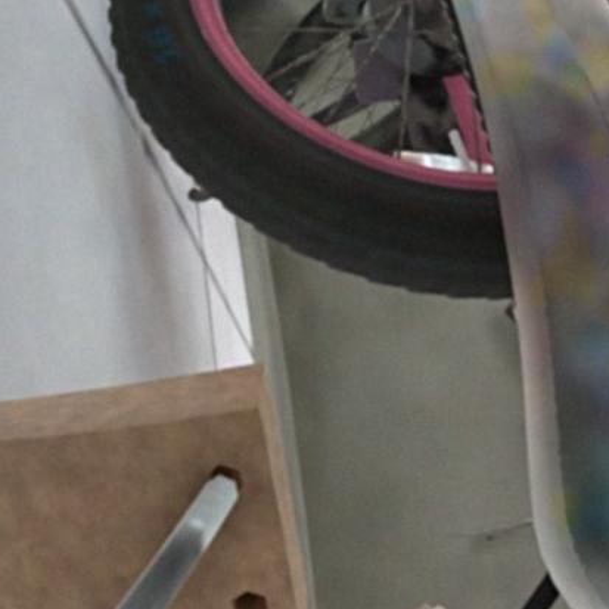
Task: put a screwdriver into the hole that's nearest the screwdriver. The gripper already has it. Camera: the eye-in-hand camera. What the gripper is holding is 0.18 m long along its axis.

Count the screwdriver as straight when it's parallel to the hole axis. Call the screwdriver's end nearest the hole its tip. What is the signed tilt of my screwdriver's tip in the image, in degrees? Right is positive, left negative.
11°
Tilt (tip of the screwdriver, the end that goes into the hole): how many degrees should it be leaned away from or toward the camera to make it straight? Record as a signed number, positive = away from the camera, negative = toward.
4°
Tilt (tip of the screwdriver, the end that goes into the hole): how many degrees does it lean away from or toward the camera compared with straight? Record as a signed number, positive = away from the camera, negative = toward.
-4°
